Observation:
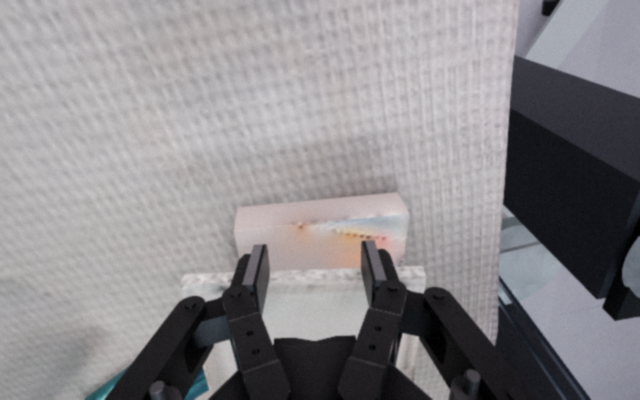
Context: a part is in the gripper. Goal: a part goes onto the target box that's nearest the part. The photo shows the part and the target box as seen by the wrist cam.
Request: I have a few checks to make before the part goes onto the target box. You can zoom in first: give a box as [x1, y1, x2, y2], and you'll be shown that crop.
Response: [110, 40, 470, 400]
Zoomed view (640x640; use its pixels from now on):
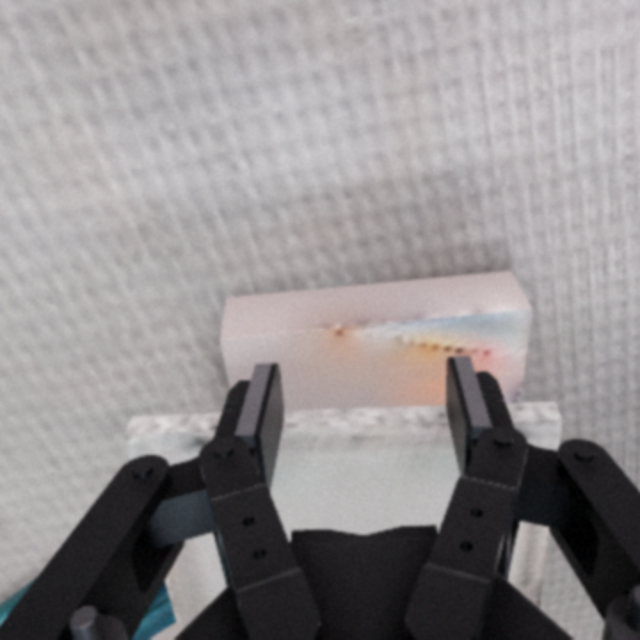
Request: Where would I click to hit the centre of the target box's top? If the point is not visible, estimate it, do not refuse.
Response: [382, 414]
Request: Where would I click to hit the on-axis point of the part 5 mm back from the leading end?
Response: [353, 523]
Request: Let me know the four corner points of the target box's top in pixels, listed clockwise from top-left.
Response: [217, 337], [533, 308], [514, 476], [252, 505]
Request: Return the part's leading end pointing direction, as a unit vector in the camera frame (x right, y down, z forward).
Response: [-0.02, -0.51, 0.86]
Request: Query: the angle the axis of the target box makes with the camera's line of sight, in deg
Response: 44°
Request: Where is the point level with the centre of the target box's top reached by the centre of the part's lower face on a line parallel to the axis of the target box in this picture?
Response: [345, 425]
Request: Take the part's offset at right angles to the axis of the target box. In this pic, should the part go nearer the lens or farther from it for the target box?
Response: Nearer
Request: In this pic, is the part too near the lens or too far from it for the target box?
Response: Too far
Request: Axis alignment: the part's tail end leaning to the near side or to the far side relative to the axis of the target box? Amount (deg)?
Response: Near side, 2°
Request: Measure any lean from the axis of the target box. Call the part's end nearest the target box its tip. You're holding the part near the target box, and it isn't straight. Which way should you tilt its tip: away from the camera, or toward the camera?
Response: toward
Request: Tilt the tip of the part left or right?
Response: Left
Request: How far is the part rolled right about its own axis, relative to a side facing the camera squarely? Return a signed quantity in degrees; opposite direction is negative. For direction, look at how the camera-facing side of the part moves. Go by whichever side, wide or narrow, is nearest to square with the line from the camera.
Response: -2
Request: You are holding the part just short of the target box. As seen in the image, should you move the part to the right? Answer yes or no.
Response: Yes
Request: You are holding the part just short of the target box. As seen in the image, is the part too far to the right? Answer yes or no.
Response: No
